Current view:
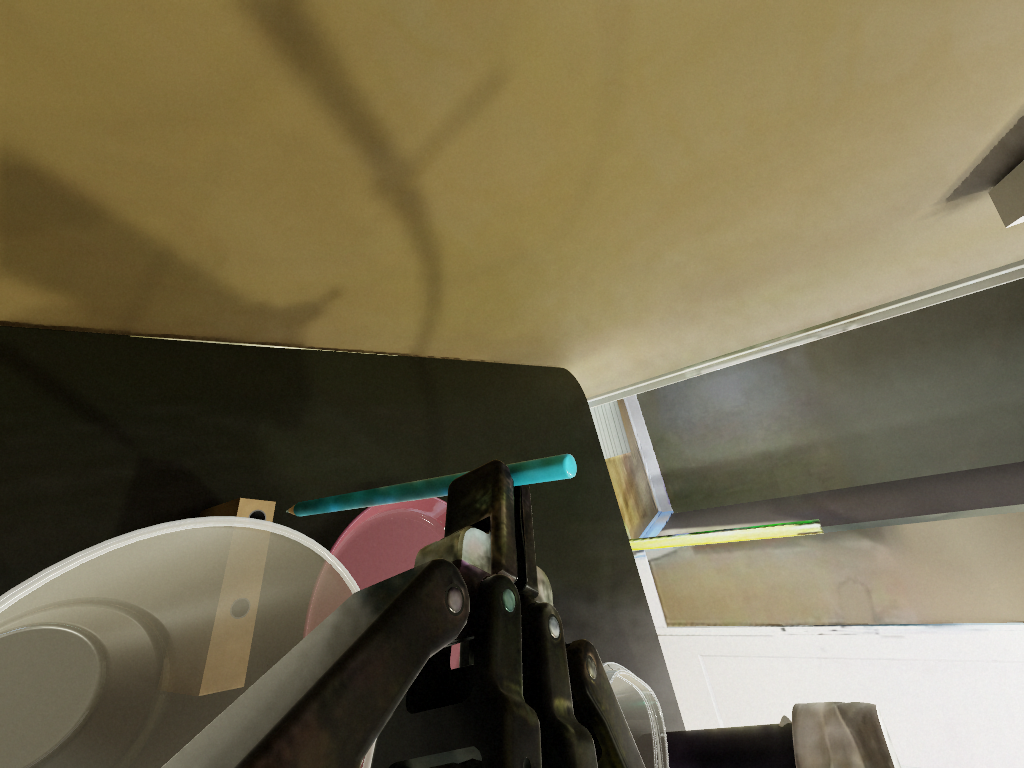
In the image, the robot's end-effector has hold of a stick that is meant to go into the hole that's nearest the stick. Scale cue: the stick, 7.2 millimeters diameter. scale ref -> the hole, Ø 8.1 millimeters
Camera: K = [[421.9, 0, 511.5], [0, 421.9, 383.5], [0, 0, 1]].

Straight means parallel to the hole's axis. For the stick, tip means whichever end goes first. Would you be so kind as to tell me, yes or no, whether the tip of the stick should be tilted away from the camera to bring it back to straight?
No
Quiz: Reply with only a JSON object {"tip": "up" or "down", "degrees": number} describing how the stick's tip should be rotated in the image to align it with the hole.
{"tip": "down", "degrees": 3}
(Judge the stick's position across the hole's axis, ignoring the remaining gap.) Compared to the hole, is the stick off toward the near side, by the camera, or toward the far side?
Toward the far side, 5.3 mm.
